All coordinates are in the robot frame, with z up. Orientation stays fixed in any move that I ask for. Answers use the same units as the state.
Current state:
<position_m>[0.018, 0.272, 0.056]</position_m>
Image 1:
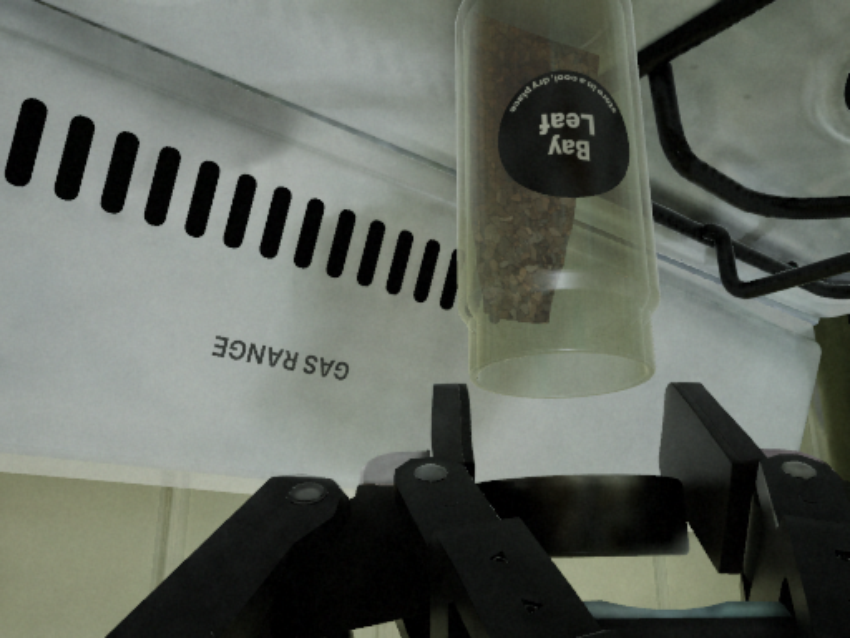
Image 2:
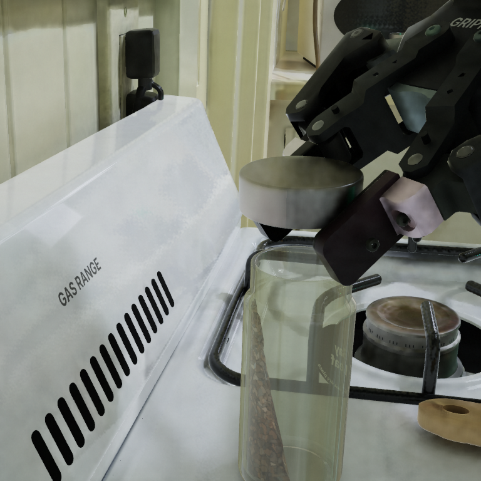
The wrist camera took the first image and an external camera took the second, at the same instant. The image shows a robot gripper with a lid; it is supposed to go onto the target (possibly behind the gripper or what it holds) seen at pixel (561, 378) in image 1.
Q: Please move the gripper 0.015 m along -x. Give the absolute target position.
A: [0.003, 0.272, 0.056]
